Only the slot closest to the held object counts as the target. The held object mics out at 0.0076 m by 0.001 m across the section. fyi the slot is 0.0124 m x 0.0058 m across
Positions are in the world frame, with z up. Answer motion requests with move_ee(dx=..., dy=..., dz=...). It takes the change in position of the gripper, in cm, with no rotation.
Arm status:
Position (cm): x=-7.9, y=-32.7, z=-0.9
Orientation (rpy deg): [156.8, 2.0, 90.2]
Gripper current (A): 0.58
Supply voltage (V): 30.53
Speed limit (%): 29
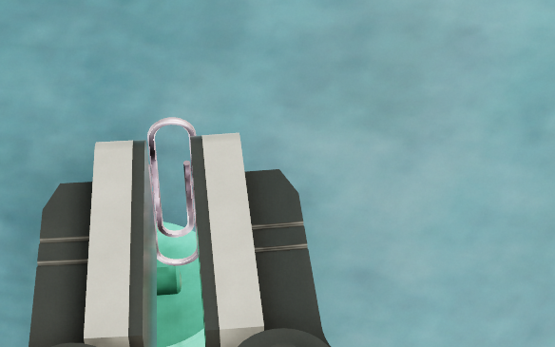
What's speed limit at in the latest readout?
29%

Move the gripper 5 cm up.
move_ee(dx=0.0, dy=0.0, dz=5.0)
